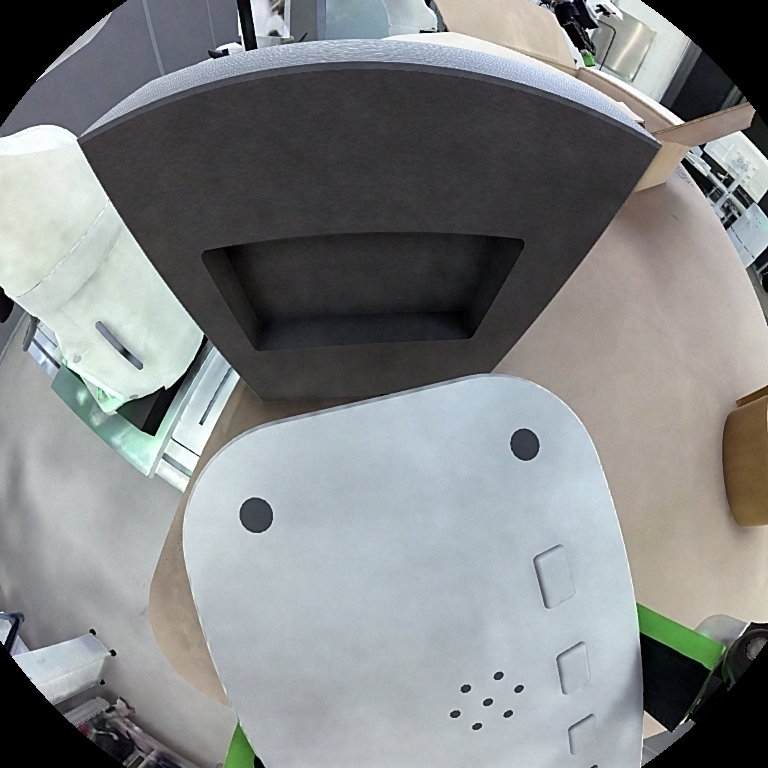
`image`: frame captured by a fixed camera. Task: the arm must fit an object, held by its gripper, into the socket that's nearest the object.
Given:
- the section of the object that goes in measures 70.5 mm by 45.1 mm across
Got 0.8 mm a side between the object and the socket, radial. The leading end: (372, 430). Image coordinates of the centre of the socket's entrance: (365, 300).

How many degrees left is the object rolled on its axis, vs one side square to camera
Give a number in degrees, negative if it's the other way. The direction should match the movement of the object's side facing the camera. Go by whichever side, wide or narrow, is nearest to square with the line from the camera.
-4.0
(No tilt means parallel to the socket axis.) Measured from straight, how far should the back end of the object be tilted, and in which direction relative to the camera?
2.1°, away from the camera
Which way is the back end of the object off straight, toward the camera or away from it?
Toward the camera, by 2.1°.
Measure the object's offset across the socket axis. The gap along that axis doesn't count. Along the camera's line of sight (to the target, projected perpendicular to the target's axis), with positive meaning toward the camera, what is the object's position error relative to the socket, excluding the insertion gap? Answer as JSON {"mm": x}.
{"mm": -4}
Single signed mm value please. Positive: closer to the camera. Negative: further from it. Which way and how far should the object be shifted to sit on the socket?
4
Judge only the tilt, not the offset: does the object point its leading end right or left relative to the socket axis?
left
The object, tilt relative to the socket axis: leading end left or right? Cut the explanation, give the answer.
left
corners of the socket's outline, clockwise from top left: (197, 251), (528, 239), (471, 339), (255, 351)
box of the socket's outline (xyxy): [197, 239, 528, 351]
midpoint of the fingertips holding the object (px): (439, 673)
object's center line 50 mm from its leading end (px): (431, 639)
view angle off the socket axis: 53.5 deg
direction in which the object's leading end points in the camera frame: [-0.26, -0.89, 0.38]
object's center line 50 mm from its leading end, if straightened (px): (393, 643)
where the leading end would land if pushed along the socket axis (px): (362, 309)
